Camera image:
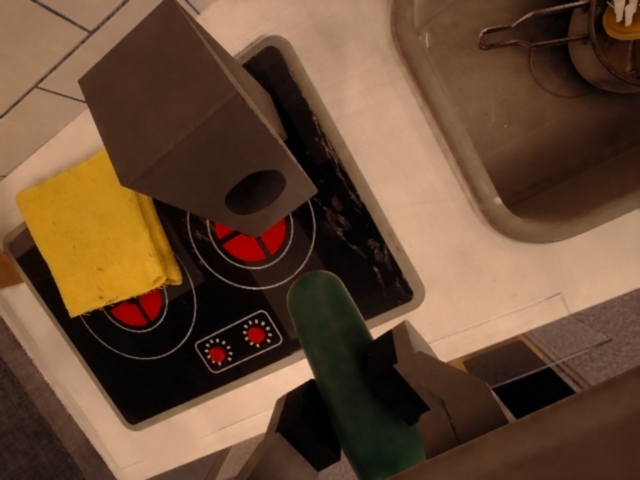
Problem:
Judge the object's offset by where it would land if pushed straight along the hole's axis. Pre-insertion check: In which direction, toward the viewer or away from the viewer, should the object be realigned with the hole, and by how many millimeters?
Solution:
Toward the viewer, 15 mm
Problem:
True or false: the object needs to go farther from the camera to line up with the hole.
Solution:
False
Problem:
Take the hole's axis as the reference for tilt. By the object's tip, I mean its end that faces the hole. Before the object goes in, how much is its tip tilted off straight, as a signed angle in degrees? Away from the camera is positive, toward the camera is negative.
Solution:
+13°
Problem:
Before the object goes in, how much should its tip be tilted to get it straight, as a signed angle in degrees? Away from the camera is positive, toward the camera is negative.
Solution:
-13°
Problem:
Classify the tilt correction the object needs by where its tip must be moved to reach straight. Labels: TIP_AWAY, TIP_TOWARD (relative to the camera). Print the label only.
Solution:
TIP_TOWARD
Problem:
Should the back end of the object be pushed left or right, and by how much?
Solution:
Right, 6°
